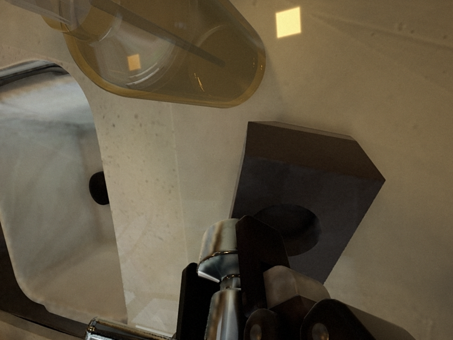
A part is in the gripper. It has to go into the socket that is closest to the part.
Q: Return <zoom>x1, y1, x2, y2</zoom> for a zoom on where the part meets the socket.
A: <zoom>120, 80, 380, 340</zoom>
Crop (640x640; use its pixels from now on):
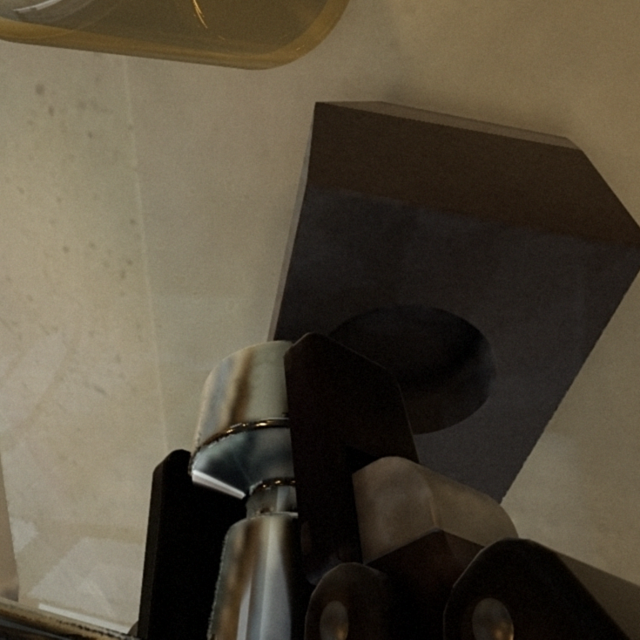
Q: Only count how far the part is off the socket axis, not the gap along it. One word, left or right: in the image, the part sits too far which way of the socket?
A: left
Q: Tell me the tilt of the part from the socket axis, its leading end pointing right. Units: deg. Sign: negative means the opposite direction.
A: -2
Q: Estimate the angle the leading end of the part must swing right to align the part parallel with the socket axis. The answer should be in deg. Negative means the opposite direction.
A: 2
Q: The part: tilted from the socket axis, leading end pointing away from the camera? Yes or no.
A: No
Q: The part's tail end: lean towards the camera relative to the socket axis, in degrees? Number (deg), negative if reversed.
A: -4
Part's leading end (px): (292, 400)
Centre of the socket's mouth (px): (403, 374)
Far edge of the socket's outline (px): (399, 435)
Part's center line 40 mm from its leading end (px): (284, 622)
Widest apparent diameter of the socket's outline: 183 px
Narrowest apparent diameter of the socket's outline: 130 px
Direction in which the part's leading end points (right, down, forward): [0.07, -0.58, 0.81]
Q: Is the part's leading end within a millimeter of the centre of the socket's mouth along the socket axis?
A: No
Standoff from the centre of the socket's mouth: 8 mm
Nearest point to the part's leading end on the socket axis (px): (406, 405)
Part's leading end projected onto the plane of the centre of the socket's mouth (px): (295, 371)
